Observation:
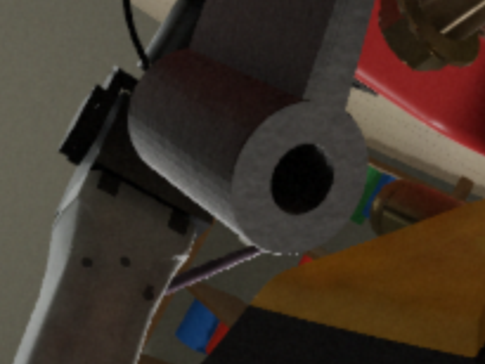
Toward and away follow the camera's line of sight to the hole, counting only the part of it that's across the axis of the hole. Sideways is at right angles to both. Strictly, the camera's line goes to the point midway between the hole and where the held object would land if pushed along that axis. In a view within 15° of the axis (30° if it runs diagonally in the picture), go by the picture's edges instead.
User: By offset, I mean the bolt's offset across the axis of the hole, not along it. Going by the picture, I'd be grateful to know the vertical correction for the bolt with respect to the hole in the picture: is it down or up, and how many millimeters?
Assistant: Down, 3.2 mm
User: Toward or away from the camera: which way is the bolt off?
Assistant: Toward the camera
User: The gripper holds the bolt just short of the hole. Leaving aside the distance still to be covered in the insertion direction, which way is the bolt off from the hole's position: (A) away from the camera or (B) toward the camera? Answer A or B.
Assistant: B
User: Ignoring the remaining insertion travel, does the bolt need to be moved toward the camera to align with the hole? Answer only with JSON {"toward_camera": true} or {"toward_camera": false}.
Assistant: {"toward_camera": false}
